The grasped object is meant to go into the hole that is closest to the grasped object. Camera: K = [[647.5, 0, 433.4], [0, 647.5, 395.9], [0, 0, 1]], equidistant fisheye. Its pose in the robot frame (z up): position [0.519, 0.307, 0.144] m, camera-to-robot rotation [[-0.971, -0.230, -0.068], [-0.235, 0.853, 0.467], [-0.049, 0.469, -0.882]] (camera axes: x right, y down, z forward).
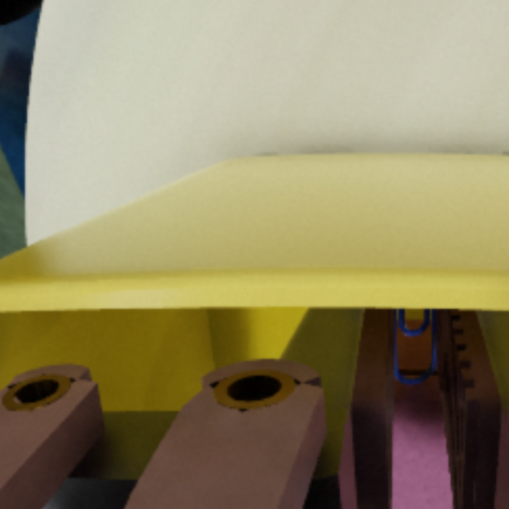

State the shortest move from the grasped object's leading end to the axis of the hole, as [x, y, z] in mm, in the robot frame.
[0.2, 0.0, -7.3]
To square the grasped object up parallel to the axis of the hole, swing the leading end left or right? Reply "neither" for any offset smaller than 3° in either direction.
neither
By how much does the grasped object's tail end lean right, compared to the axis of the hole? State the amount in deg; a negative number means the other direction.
0
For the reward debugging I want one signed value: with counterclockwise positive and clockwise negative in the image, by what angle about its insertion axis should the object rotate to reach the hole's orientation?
-26°
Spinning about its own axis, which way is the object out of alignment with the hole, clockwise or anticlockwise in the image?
It's out anticlockwise.
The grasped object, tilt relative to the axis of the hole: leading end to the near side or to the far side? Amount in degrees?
0°
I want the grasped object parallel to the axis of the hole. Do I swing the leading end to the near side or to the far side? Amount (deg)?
0°
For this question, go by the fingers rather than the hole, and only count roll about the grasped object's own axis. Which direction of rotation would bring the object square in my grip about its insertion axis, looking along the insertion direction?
Clockwise
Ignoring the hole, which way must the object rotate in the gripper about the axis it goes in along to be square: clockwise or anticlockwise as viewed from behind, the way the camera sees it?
clockwise
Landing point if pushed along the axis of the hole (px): [414, 390]
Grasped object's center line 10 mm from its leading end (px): [414, 333]
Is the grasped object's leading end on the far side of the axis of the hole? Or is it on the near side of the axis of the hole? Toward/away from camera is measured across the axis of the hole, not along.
Near side
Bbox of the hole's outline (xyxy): [389, 369, 444, 376]
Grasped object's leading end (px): [414, 384]
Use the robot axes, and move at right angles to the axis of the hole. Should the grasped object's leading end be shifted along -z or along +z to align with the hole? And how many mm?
7.3 mm -z
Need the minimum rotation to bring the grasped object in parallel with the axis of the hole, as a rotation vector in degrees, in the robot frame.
[0, 0, 0]
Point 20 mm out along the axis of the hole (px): [415, 273]
